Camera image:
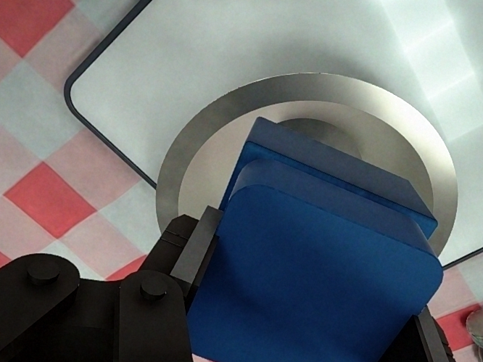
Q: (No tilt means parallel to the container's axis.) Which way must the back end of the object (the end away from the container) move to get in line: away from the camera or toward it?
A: Away from the camera

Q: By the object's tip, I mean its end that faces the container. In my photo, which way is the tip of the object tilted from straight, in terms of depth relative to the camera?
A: Away from the camera

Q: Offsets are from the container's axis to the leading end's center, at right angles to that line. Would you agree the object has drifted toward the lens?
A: Yes

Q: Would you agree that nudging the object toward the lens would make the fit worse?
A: Yes

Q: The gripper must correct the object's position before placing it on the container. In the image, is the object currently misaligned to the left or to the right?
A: To the left
